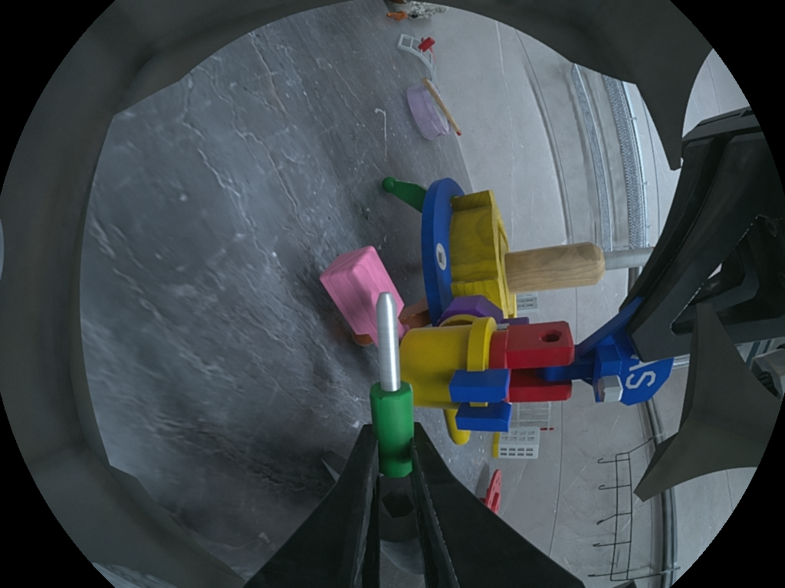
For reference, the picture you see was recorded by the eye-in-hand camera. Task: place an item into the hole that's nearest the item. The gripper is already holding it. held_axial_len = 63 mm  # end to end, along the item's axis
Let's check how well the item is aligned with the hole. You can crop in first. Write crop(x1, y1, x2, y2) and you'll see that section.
crop(290, 340, 510, 560)
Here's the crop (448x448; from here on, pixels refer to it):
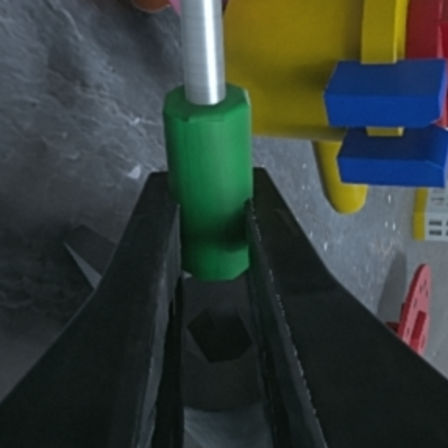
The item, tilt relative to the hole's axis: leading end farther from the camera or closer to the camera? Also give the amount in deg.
closer, 4°
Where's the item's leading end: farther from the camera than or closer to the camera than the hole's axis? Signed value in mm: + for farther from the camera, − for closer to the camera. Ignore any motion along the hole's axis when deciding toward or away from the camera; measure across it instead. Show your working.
Leading end at x=215, y=259, hole at x=221, y=332
Gap along the axis ≈ 27.8 mm
Pushed straight in, it lands at x=250, y=333
Its miss has a component of 12.8 px closer to the camera
Scale that way ≈ 3.71 px/mm
Offset = 12.8 / 3.71 = 3.5 mm
Final answer: -3.5
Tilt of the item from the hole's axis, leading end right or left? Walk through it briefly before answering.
Leading end at x=215, y=259
30 mm back along its center line: x=206, y=117
If it were straight, that would be at x=163, y=137
The difference has a component of 49.2 px right
At about 6.62 px/mm, that's 49.2 / 6.62 = 7.4 mm
Its back end leans asin(7.4 / 30) = 14° that way, so its leading end points left
Final answer: left
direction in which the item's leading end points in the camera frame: [0.05, 0.99, 0.13]
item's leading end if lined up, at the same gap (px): x=182, y=258
